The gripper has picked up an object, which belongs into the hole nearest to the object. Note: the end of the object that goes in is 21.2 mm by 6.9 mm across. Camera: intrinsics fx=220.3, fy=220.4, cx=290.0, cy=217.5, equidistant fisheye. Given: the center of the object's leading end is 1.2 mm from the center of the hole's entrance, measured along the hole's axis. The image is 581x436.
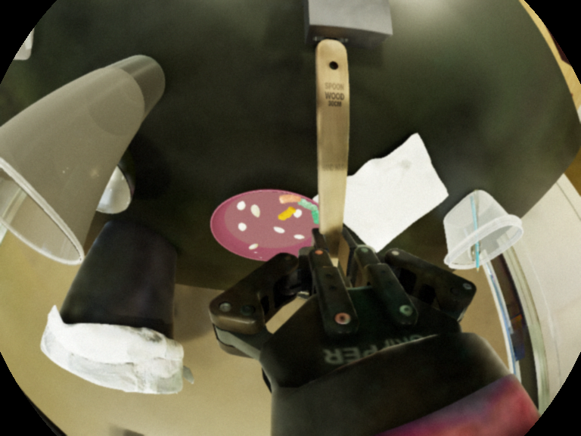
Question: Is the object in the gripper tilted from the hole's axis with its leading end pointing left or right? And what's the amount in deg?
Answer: 1° left
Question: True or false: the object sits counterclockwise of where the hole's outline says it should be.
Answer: False.
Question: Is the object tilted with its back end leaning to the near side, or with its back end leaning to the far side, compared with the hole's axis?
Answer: near side
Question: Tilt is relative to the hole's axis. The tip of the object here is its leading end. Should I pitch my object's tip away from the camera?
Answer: No.
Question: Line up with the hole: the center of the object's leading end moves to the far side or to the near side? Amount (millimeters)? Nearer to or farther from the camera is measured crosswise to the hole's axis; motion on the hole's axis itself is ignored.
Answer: 0.1 mm to the far side
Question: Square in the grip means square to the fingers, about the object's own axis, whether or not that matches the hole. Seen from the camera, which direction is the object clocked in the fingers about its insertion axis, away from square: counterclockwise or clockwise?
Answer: clockwise
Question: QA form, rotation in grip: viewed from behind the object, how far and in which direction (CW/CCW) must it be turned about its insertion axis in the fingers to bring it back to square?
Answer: 8° CCW
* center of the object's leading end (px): (330, 40)
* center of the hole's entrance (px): (330, 39)
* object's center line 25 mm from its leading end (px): (332, 73)
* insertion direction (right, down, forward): [-0.02, -0.91, -0.41]
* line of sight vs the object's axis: 64°
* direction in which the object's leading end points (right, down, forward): [-0.02, -0.94, -0.34]
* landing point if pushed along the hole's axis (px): (330, 39)
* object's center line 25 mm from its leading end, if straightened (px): (331, 73)
